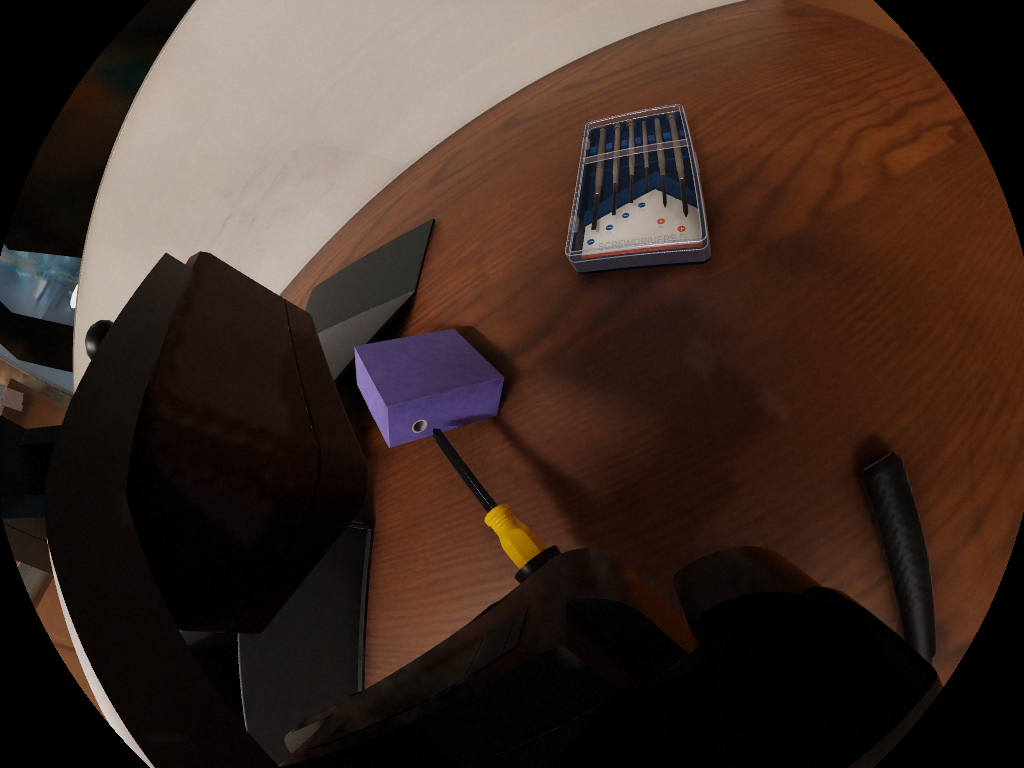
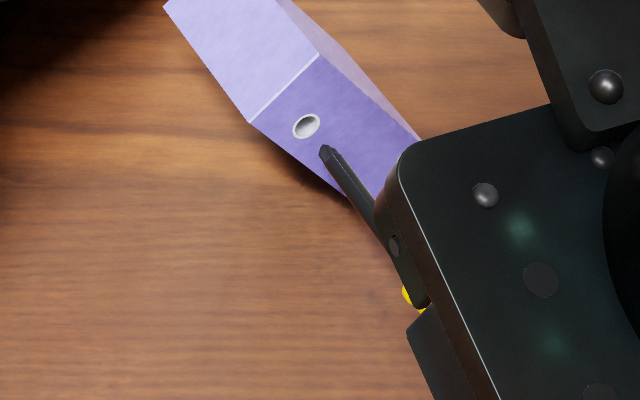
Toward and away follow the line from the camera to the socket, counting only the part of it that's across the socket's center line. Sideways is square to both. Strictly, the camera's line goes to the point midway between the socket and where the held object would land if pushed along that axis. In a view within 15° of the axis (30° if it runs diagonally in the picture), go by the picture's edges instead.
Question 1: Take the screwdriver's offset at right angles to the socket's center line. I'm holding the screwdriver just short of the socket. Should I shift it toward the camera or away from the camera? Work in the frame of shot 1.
I should shift it toward the camera.
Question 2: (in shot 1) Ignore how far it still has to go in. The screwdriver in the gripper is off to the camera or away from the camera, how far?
Away from the camera, 3 mm.
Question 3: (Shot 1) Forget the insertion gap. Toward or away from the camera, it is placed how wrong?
Too far away from the camera
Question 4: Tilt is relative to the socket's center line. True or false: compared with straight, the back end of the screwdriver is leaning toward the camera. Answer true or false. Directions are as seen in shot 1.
false
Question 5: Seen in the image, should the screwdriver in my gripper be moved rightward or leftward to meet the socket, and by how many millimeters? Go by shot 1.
Leftward, 4 mm
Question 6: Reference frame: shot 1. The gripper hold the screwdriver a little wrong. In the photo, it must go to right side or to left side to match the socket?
Left side
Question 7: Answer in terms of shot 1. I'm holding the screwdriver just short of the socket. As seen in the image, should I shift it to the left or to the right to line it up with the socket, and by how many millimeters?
To the left, 4 mm
